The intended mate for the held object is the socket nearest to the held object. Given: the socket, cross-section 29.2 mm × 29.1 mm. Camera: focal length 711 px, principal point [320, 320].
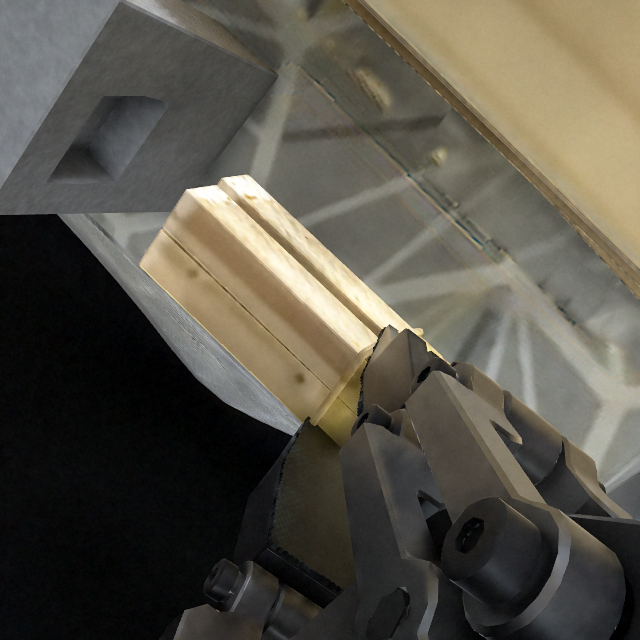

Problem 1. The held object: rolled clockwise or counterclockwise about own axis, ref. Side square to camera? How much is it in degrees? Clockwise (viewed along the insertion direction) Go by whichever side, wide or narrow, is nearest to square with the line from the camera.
counterclockwise, 27°
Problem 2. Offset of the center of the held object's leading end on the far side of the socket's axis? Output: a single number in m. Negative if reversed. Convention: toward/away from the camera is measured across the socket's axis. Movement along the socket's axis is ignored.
-0.0074
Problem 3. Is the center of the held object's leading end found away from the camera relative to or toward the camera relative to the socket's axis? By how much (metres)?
toward, 0.0074 m
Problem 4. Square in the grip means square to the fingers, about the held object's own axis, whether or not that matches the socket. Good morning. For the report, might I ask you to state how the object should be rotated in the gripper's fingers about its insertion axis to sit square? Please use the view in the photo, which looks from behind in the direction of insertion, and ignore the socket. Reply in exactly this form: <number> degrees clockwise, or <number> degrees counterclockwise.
7 degrees clockwise
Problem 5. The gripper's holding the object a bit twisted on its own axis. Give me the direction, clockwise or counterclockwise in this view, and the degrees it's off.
Counterclockwise, 7°
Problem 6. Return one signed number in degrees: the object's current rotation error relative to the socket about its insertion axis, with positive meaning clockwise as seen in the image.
-8
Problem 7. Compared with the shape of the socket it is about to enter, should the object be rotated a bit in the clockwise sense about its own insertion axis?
Yes
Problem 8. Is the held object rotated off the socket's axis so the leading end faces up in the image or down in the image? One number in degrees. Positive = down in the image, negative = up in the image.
0
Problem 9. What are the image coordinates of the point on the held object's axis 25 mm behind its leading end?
[266, 286]
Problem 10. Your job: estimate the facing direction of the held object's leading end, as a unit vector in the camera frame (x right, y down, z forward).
[-0.72, -0.68, 0.12]
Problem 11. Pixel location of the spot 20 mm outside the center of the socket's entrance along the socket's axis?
[165, 192]
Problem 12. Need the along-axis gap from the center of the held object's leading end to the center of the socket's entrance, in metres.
0.0325 m
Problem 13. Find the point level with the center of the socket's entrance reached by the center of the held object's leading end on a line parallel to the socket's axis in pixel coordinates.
[101, 129]
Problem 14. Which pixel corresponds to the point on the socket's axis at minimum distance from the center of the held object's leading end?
[199, 224]
